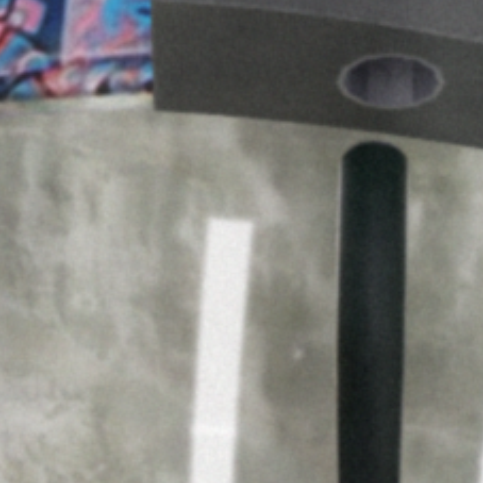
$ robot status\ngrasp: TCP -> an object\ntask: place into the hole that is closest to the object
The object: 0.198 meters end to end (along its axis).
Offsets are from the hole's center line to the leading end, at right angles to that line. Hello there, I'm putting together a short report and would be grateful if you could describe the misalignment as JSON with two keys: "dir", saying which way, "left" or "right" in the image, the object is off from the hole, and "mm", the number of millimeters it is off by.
{"dir": "left", "mm": 2.7}
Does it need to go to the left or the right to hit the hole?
right
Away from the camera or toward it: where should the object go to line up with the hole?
Toward it
